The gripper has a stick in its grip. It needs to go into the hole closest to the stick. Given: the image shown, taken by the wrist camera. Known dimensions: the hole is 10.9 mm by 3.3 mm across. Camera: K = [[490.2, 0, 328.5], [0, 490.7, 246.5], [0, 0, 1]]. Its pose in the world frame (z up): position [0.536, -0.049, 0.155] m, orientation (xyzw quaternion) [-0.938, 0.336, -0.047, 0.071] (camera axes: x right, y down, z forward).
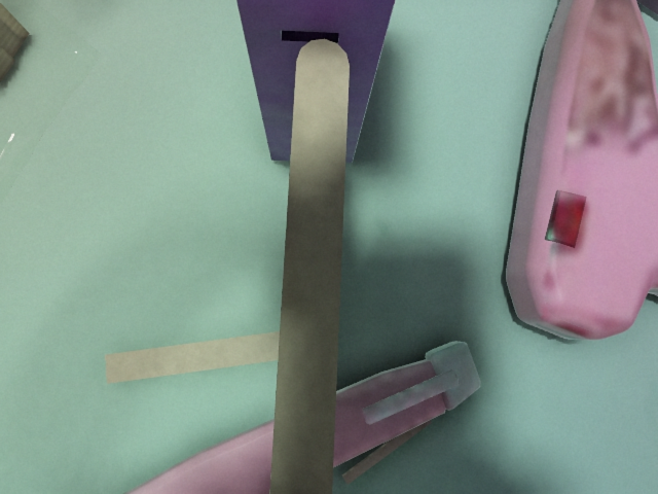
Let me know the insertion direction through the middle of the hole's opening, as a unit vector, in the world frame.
[0.65, 0.76, 0.00]

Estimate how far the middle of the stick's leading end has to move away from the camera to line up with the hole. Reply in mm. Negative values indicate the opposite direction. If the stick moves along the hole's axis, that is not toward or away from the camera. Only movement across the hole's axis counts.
2

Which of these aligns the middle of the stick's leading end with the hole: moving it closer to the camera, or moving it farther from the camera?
farther

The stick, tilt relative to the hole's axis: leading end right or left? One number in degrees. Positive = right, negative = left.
1

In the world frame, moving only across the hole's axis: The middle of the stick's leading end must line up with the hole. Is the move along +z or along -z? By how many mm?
2 mm -z

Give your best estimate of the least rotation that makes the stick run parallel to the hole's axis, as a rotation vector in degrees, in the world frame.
[1, 0, 1]

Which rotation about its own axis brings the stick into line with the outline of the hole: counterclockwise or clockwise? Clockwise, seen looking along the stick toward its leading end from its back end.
counterclockwise

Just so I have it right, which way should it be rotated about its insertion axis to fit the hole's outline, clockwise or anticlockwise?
Anticlockwise

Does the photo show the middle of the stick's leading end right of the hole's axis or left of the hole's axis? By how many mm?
3 mm right

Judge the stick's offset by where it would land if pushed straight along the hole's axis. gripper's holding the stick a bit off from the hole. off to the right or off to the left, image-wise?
to the right

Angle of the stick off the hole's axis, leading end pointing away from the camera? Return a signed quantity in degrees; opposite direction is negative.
1

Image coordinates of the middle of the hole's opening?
[309, 36]

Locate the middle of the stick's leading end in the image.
[323, 42]

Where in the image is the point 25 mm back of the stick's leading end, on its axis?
[317, 172]

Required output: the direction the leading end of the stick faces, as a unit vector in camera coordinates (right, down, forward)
[0.04, -0.98, 0.18]

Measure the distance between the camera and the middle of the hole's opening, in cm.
10.1 cm

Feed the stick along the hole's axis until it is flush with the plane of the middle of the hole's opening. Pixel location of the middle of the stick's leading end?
[324, 31]
